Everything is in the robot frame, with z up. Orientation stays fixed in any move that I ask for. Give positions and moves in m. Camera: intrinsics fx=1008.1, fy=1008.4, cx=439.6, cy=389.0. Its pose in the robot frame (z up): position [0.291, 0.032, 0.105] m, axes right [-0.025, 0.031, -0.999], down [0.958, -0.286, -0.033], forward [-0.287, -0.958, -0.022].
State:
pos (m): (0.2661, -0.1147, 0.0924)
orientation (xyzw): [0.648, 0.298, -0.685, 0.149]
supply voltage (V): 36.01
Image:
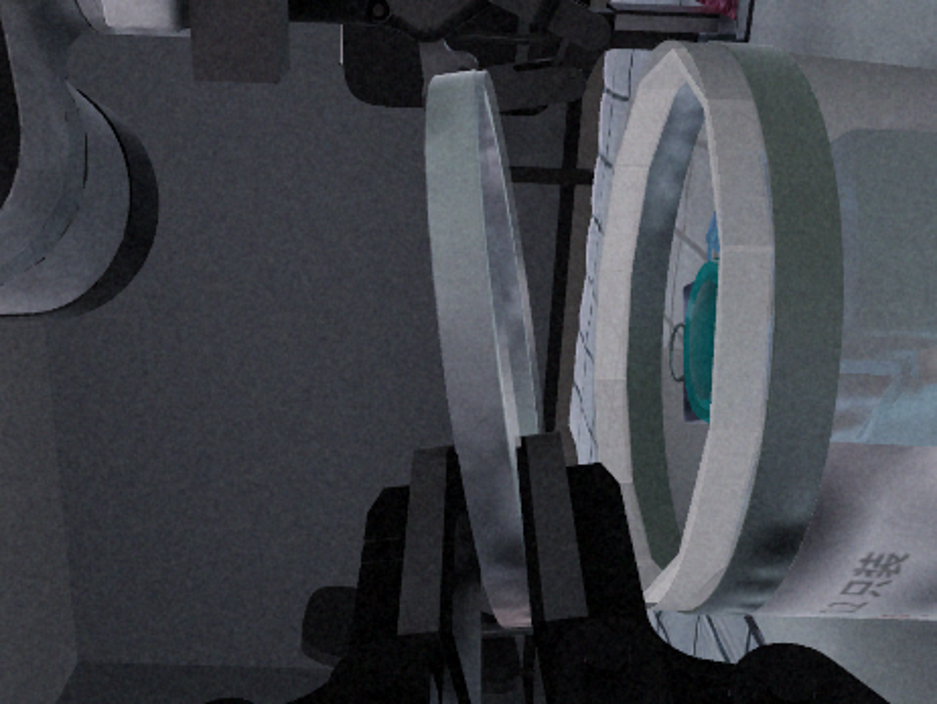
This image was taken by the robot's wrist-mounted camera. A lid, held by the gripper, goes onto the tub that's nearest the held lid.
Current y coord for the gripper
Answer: -0.1147
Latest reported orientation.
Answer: [0.648, 0.298, -0.685, 0.149]
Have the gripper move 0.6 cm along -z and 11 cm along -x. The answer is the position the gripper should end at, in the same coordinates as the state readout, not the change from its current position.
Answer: (0.1561, -0.1147, 0.0864)
